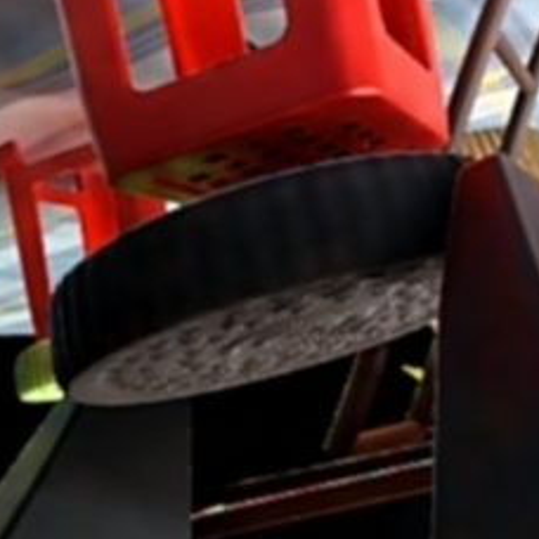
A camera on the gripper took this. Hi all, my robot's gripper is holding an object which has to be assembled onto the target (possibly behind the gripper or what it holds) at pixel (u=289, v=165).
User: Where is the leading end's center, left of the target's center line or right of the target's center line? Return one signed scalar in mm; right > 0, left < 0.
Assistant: -2.3
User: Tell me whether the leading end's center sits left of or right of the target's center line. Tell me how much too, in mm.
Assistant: 2.3 mm left
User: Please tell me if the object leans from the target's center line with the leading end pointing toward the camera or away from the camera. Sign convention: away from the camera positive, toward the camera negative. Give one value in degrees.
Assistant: 3.6
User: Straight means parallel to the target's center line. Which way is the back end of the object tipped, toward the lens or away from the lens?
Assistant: Toward the lens
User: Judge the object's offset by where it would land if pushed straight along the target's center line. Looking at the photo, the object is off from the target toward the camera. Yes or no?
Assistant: No
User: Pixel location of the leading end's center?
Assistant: (282, 245)
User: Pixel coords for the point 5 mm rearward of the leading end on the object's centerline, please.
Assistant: (295, 297)
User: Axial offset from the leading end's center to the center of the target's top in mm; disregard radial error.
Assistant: 6.8 mm
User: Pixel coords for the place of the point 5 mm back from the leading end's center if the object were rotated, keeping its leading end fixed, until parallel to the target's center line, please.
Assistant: (292, 298)
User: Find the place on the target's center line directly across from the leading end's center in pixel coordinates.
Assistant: (304, 234)
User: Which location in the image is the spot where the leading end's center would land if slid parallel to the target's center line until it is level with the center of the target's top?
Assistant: (269, 176)
